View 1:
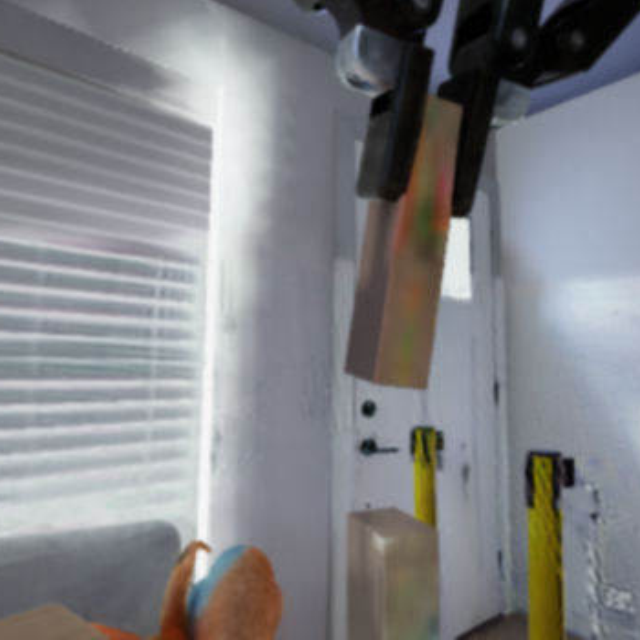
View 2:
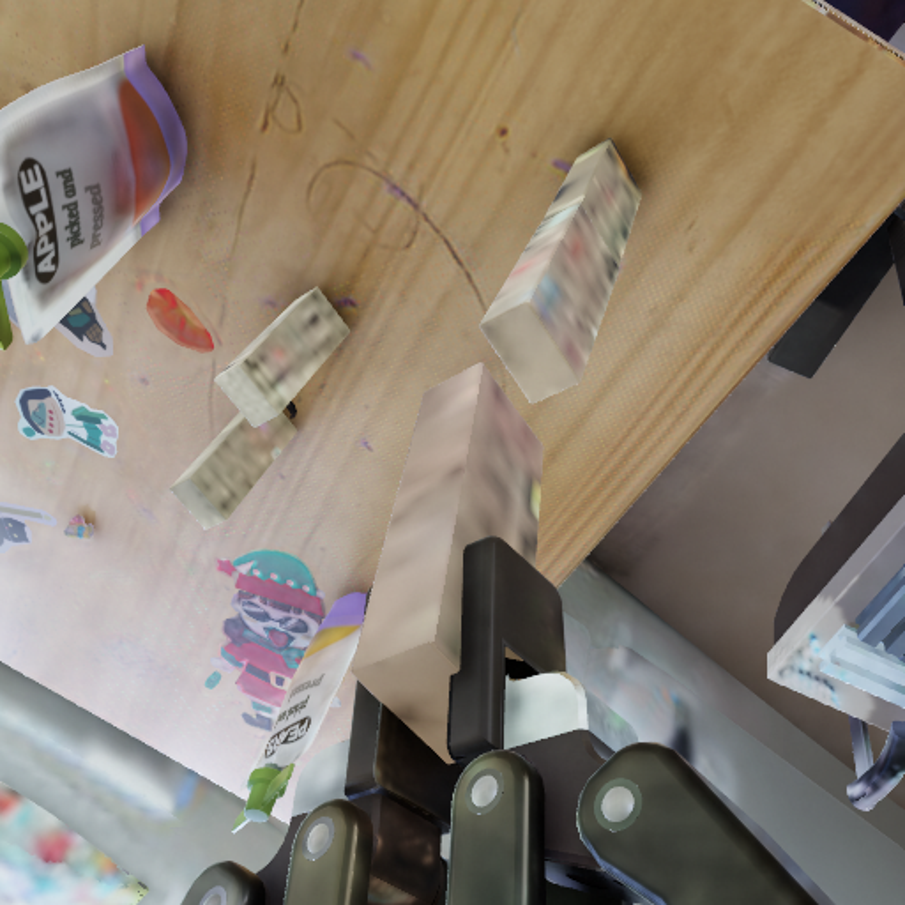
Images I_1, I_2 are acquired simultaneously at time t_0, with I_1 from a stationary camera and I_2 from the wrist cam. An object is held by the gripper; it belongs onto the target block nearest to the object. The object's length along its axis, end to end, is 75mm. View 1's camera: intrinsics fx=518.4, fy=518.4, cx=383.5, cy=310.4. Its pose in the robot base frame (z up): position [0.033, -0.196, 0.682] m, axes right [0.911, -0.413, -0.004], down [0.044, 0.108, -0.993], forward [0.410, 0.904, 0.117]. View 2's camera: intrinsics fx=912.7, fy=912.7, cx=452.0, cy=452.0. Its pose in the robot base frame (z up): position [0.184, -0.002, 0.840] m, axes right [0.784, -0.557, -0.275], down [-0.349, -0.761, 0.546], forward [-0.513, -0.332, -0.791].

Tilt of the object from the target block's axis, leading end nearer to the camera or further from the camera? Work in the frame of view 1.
Further

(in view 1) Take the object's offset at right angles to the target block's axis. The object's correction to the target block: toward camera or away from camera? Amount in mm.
Toward camera, 3.1 mm.

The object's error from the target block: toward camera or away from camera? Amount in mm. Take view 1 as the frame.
Away from camera, 3.1 mm.

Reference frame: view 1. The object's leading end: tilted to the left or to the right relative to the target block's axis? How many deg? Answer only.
9° left

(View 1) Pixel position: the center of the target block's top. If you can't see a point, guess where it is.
(389, 520)

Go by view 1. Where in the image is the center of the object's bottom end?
(382, 381)

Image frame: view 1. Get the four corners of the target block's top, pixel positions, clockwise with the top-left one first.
(345, 511), (395, 505), (440, 529), (383, 538)

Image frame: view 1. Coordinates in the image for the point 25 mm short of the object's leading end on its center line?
(396, 291)

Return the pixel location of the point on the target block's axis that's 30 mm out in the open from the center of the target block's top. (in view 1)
(389, 403)

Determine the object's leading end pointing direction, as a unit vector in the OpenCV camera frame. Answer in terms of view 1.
[-0.15, 0.99, -0.05]

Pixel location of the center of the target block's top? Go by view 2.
(529, 354)

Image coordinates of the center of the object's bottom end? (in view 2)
(484, 419)

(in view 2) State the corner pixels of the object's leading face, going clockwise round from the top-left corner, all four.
(422, 391), (481, 360), (545, 446), (487, 473)

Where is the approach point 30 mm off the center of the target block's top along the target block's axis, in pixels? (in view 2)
(500, 417)

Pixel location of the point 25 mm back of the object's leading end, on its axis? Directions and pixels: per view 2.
(472, 492)

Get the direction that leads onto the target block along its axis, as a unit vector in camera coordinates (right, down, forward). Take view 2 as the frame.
[0.27, -0.55, 0.79]

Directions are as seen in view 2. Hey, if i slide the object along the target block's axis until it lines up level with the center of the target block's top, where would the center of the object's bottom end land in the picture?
(520, 343)

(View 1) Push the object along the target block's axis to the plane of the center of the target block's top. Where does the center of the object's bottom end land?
(383, 517)

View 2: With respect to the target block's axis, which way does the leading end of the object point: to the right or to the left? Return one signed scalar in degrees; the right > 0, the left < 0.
-9

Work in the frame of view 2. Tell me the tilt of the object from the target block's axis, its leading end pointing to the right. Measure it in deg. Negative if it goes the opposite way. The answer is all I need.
-9

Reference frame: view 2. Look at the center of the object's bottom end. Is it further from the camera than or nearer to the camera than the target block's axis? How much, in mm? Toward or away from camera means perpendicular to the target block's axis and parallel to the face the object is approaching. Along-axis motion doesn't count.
1.8 mm nearer

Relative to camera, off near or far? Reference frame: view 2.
Near
